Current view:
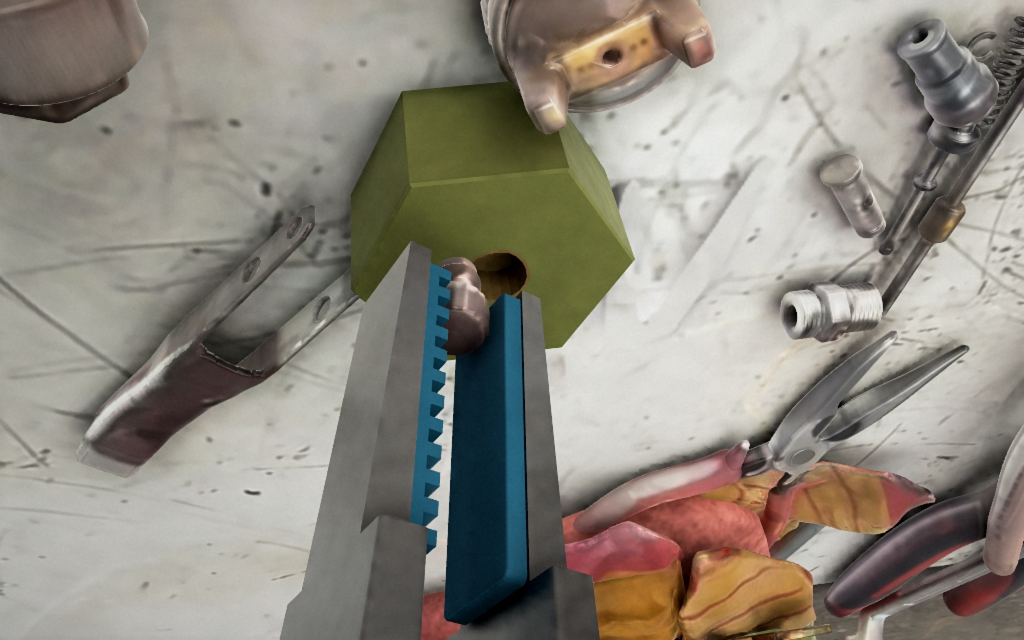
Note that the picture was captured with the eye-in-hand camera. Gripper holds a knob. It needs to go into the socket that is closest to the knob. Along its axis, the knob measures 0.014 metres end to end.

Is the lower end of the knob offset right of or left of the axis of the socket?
left
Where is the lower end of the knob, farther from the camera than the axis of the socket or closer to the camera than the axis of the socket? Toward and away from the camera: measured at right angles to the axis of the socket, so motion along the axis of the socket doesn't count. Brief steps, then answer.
Leading end at [456, 271], socket at [495, 276]
Gap along the axis ≈ 14.7 mm
Pushed straight in, it lands at [449, 214]
Its miss has a component of 67.7 px closer to the camera
Scale that way ≈ 3.93 px/mm
Offset = 67.7 / 3.93 = 17.2 mm
Answer: closer
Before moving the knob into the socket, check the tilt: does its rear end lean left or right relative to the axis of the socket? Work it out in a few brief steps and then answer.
Leading end at [456, 271]
10 mm back along its center line: [454, 315]
If it were straight, that would be at [461, 315]
The difference has a component of 7.5 px left
At about 6.27 px/mm, that's 7.5 / 6.27 = 1.2 mm
Its rear end leans asin(1.2 / 10) = 7° that way, so its leading end points right
Answer: left
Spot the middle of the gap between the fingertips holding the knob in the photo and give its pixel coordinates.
[451, 306]
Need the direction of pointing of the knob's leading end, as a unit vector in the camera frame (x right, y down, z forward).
[-0.01, -0.74, 0.67]
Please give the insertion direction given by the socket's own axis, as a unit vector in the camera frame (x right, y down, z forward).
[-0.13, -0.73, 0.67]
